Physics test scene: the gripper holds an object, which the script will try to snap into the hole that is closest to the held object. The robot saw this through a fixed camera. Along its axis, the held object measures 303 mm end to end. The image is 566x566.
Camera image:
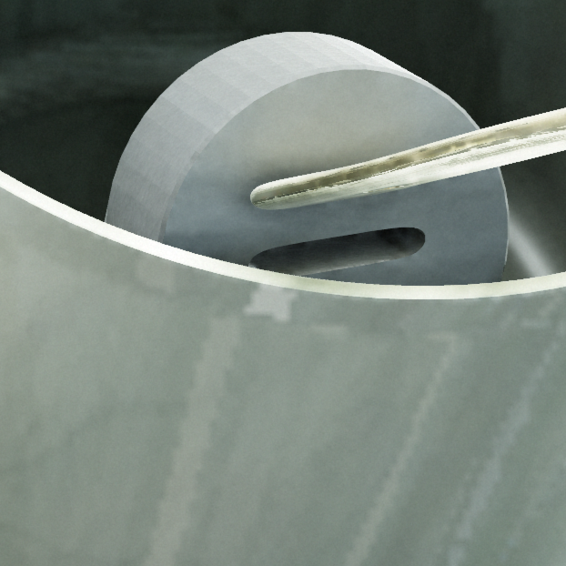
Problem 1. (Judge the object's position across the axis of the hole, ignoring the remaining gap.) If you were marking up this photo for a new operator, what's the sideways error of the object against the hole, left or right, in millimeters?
Left, 2.6 mm
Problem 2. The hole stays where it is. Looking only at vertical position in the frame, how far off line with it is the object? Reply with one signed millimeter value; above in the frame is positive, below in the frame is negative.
+11.8 mm
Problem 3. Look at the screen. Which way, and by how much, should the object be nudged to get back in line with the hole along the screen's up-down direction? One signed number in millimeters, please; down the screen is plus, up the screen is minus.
+11.8 mm
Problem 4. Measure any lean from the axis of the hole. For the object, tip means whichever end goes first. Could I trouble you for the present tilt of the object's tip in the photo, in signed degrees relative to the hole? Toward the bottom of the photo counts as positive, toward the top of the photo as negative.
+22°
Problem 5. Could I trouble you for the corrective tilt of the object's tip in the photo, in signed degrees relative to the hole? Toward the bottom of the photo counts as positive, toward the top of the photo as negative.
-22°
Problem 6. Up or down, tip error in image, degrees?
Down 22°
